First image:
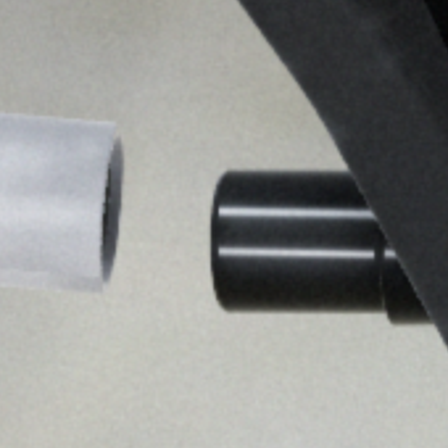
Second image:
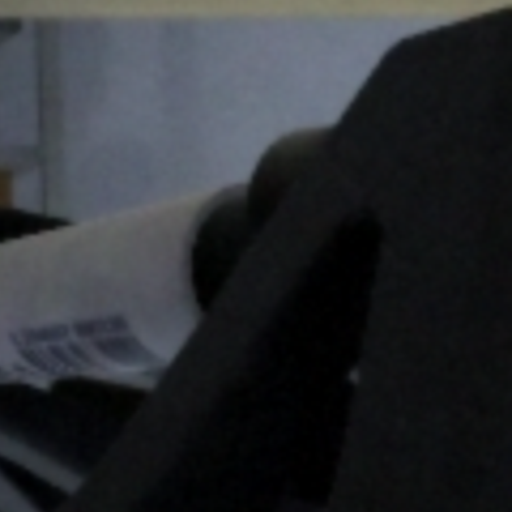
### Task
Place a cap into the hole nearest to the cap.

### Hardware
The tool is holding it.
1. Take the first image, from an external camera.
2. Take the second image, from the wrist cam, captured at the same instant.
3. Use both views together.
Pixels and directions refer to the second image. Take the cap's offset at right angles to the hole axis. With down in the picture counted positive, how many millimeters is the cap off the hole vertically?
-4 mm
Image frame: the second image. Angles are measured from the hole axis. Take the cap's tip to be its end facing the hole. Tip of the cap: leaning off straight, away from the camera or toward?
Away
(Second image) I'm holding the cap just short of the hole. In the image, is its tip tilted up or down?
Up
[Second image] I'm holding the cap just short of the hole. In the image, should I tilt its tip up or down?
Down
